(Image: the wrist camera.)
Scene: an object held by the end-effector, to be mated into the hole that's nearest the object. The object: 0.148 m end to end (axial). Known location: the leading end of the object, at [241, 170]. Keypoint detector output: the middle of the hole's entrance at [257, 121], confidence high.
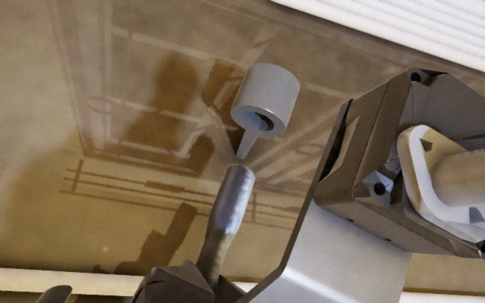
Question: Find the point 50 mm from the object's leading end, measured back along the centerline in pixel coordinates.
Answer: [212, 255]
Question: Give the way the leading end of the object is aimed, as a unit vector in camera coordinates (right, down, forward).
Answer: [0.28, -0.79, 0.55]
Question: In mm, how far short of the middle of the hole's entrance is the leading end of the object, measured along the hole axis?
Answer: 33.4 mm
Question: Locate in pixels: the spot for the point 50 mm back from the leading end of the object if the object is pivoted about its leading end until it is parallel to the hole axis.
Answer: [209, 258]
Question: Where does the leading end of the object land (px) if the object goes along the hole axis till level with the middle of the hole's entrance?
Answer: [260, 120]
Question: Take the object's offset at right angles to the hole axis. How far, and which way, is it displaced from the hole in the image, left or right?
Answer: 1.5 mm right
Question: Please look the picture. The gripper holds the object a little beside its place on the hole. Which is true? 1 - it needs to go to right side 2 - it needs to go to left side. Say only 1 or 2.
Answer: 2
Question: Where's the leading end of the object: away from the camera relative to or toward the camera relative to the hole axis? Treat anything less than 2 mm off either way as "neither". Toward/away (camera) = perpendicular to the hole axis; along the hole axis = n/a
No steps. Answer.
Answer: Toward
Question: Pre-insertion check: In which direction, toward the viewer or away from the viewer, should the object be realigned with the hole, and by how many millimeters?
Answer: Away from the viewer, 3.1 mm
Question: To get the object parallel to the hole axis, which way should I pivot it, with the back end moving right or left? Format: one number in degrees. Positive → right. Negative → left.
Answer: -1
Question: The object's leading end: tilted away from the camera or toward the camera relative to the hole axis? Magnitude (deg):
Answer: Away, 12 degrees
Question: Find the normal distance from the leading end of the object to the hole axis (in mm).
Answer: 3.4 mm
